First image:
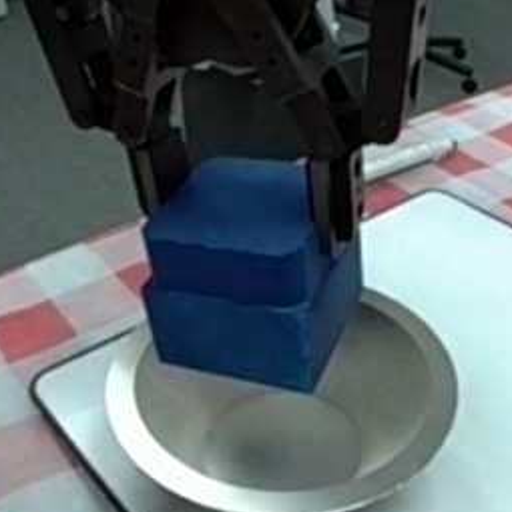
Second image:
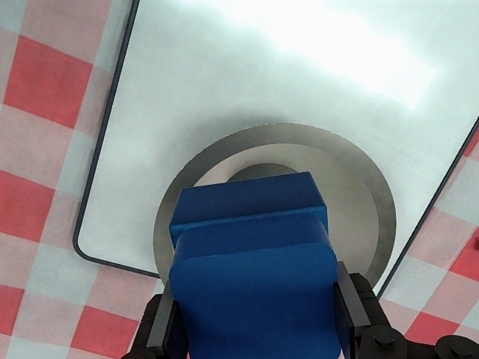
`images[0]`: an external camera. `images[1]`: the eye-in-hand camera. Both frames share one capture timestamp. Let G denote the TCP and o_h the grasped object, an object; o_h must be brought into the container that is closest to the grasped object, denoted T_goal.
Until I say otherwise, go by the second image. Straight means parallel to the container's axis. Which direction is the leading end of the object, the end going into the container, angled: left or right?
right

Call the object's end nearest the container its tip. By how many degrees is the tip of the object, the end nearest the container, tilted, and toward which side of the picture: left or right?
5° to the right

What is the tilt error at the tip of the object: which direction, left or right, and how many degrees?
Right, 5°

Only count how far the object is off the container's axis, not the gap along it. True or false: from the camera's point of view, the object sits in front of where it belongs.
True

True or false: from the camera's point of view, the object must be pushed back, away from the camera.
True

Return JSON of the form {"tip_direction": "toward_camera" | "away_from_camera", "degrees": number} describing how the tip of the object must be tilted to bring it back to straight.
{"tip_direction": "away_from_camera", "degrees": 2}

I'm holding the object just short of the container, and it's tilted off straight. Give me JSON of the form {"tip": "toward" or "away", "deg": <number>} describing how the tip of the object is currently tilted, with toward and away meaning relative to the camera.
{"tip": "toward", "deg": 2}

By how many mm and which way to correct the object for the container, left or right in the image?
11 mm right

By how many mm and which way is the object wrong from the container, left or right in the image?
11 mm left

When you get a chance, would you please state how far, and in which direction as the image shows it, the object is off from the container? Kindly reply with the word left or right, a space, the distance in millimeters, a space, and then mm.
left 11 mm
